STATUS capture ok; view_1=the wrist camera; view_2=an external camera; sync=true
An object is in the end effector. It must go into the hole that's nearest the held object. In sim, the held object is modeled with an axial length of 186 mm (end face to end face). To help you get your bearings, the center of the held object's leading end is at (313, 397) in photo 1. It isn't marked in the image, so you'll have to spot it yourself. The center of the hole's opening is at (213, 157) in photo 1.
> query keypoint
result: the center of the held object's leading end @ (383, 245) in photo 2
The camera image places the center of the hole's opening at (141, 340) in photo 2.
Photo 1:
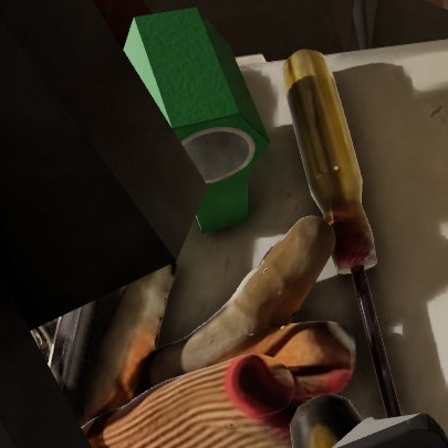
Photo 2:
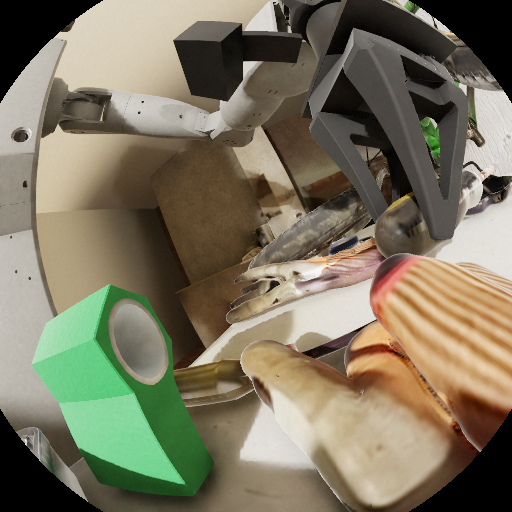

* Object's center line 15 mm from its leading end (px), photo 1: (330, 440)
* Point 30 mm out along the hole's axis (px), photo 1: (237, 222)
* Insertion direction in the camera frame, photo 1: [-0.37, -0.88, 0.29]
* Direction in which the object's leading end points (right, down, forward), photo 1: [-0.38, -0.87, 0.30]
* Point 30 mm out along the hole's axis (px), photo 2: (210, 313)
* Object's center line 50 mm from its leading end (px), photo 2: (441, 207)
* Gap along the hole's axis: 99.1 mm
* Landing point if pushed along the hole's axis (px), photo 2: (152, 352)
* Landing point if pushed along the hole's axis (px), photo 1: (224, 162)

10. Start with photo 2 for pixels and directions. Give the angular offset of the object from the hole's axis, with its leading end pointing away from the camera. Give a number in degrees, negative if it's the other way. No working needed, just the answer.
-1

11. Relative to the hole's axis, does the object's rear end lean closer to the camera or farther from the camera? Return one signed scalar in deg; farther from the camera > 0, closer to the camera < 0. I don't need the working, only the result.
1

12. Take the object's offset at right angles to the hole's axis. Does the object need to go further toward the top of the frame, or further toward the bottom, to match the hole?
Further toward the top

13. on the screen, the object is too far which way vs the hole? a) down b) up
a

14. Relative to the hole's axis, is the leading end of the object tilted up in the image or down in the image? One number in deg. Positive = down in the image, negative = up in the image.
0

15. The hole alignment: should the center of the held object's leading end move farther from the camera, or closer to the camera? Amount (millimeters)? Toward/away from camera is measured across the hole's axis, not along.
Closer, 3.3 mm

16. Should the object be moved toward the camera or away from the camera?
toward the camera
